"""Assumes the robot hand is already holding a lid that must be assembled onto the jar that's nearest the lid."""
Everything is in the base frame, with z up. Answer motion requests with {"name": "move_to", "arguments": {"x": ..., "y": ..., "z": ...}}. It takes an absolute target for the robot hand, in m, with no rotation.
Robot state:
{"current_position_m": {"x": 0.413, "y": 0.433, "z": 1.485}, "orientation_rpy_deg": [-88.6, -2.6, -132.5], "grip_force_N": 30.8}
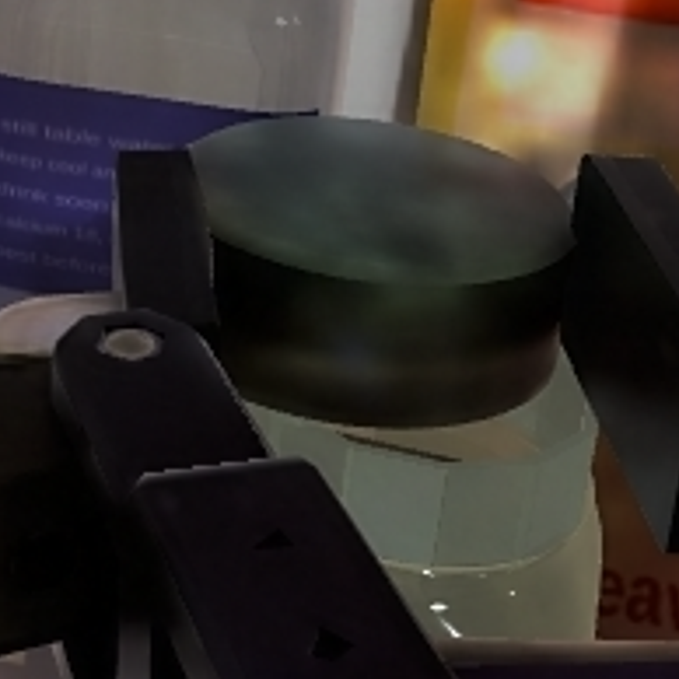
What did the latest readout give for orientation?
[-88.6, -2.6, -132.5]
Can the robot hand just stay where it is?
{"name": "move_to", "arguments": {"x": 0.413, "y": 0.433, "z": 1.485}}
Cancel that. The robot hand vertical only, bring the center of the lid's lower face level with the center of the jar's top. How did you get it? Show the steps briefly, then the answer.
Now at {"x": 0.413, "y": 0.433, "z": 1.485}
Move by {"x": 0.000, "y": 0.000, "z": -0.006}
x: 0.413 + 0.000 = 0.413
y: 0.433 + 0.000 = 0.433
z: 1.485 - 0.006 = 1.479
Final answer: {"name": "move_to", "arguments": {"x": 0.413, "y": 0.433, "z": 1.479}}
